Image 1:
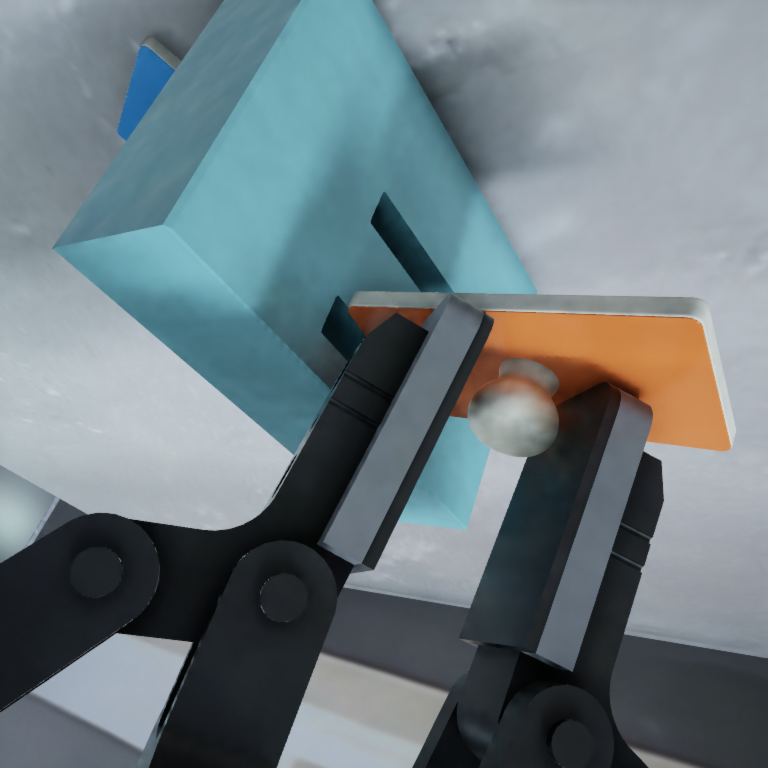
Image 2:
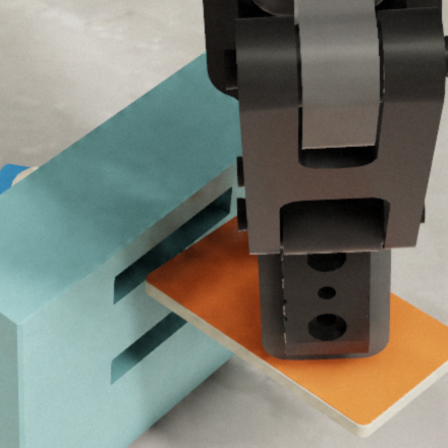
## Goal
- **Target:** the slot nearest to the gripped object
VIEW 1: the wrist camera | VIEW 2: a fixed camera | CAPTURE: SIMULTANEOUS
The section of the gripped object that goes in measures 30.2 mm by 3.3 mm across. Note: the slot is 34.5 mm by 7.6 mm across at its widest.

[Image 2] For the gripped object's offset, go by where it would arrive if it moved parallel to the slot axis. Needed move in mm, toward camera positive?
3.1 mm
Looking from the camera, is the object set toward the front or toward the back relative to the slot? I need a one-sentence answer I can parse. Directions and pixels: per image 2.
It is set toward the back.
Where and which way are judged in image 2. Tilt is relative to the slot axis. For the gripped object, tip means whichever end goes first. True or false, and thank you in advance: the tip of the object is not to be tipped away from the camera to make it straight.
True
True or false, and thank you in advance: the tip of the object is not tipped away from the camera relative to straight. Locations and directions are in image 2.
False
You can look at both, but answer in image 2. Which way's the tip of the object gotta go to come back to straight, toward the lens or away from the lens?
Toward
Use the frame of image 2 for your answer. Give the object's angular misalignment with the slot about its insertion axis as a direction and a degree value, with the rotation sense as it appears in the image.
clockwise 2 deg
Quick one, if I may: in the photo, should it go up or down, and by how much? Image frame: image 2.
Down, 1.9 mm
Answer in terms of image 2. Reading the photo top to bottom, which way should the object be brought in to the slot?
Toward the bottom
